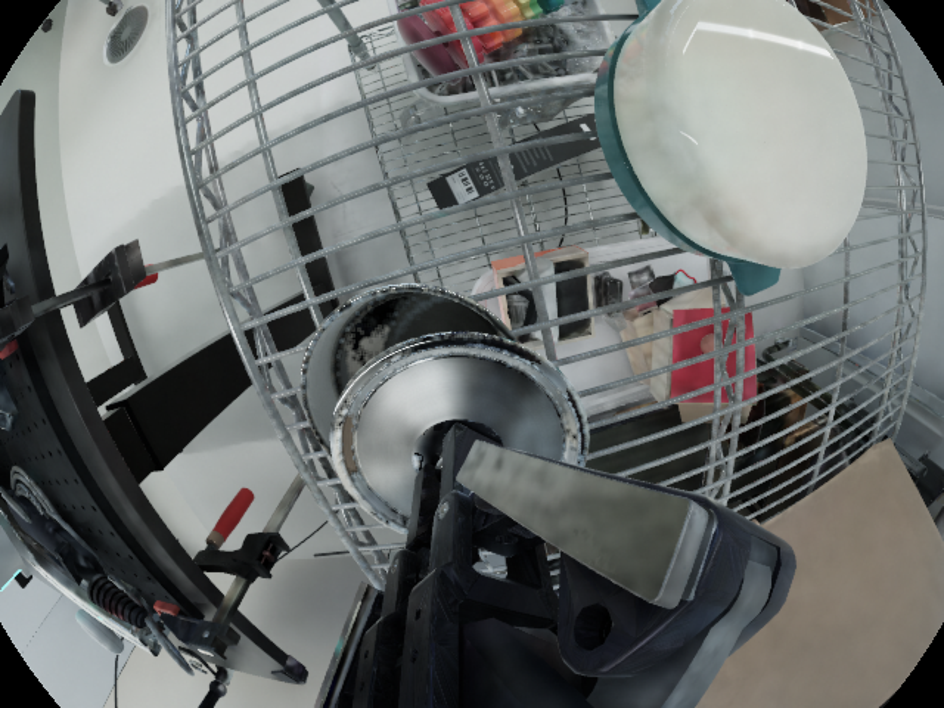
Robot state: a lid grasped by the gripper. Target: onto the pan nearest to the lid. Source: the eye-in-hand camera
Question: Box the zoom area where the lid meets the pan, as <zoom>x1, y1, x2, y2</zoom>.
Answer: <zoom>260, 60, 820, 620</zoom>
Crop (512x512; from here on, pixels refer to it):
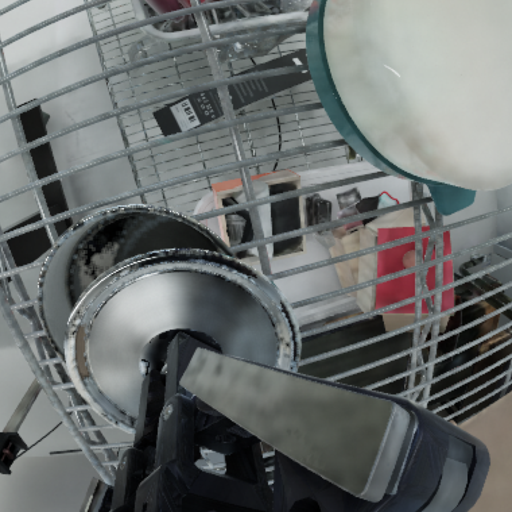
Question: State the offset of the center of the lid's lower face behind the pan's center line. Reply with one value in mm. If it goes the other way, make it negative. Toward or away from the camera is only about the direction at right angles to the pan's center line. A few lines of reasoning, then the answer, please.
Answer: Leading end at (182, 360), pan at (140, 317)
Gap along the axis ≈ 15.1 mm
Pushed straight on, it lands at (183, 341)
Its miss has a component of 17.5 px away from the viewer
Scale that way ≈ 1.93 px/mm
Offset = 17.5 / 1.93 = 9.1 mm
=> 9.1
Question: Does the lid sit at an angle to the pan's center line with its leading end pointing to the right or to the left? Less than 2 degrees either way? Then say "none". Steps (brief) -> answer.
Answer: Leading end at (182, 360)
10 mm back along its center line: (182, 375)
If it were straight, that would be at (182, 374)
The difference has a component of 0.3 px to the right
At about 2.56 px/mm, that's 0.3 / 2.56 = 0.1 mm
Its tail end leans asin(0.1 / 10) = 1° that way, so its leading end points to the left
=> none
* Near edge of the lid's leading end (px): (199, 264)
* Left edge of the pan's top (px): (35, 300)
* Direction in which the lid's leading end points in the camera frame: [-0.03, -0.35, 0.94]
